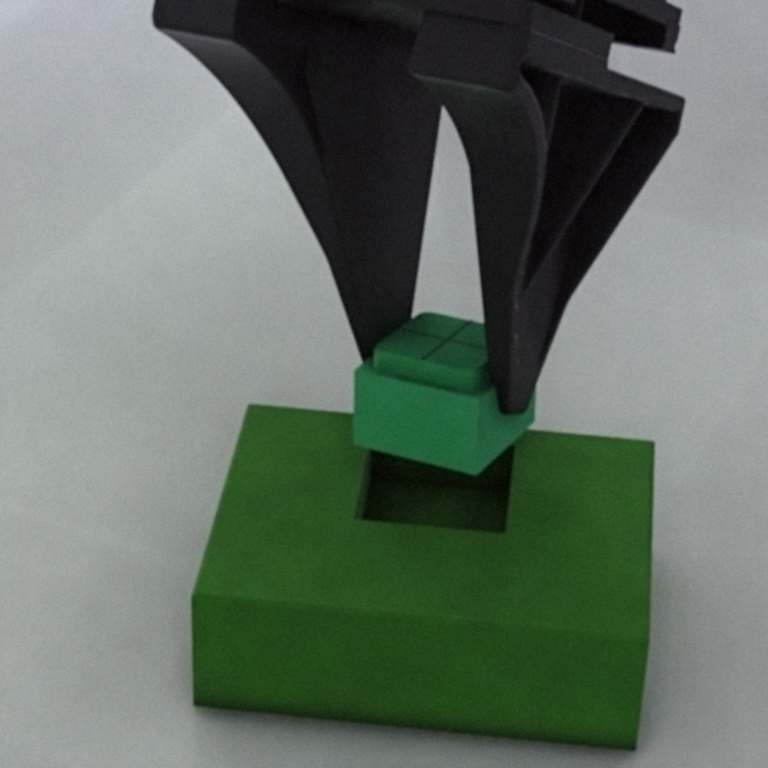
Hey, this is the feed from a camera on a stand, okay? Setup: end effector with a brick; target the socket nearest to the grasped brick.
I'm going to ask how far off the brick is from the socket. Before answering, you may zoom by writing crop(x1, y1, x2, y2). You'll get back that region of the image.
crop(280, 330, 570, 620)
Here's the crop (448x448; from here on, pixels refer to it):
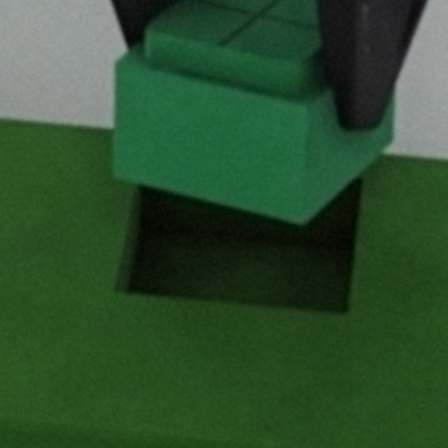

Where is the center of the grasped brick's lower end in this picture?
(255, 159)

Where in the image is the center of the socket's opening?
(241, 233)

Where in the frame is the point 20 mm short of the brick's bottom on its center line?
(258, 39)

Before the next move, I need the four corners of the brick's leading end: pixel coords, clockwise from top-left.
(112, 177), (209, 98), (394, 142), (303, 225)

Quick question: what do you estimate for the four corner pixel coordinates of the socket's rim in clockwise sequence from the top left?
(141, 157), (363, 178), (347, 314), (113, 291)

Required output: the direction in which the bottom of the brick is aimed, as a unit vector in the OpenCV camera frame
[-0.01, 0.91, 0.43]

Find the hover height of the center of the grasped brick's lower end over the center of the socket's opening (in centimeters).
1.2 cm

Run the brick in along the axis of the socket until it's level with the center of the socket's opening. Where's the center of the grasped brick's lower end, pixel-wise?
(251, 221)

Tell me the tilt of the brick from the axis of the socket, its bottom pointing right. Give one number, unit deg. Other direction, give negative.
+2

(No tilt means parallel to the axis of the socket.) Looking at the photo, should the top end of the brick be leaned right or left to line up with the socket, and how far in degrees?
Right, 2°

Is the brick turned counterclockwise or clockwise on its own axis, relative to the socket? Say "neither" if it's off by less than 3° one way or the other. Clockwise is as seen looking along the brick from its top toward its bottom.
Clockwise

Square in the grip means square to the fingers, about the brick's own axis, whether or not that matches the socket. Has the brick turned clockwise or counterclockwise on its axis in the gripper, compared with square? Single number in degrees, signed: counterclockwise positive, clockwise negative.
0

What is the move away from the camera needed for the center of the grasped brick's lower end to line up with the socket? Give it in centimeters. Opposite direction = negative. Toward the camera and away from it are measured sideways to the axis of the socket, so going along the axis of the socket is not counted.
-0.3

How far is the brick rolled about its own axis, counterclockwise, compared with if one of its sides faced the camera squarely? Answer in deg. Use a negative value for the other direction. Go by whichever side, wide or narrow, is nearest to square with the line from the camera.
-26

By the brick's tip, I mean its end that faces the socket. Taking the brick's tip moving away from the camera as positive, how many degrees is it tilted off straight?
-9°

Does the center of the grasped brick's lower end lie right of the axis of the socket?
Yes

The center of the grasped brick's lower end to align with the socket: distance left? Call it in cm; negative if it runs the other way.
+0.1

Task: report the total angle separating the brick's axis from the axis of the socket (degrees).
9°
